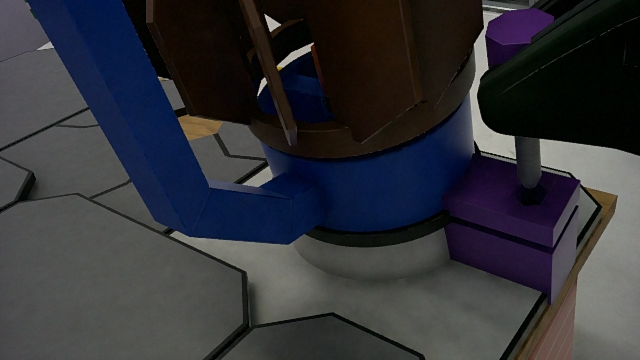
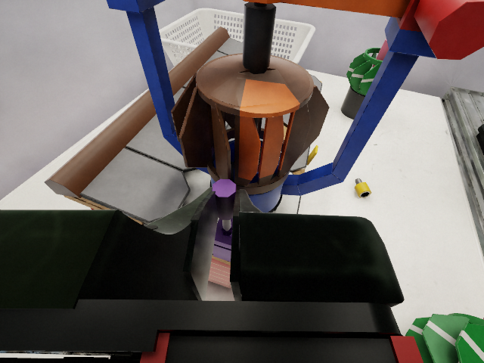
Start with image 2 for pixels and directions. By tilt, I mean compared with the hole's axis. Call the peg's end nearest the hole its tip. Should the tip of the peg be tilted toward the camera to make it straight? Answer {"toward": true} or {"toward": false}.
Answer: {"toward": false}
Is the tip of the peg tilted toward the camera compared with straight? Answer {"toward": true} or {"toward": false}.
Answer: {"toward": true}
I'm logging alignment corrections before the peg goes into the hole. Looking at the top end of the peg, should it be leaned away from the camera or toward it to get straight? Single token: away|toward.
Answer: toward
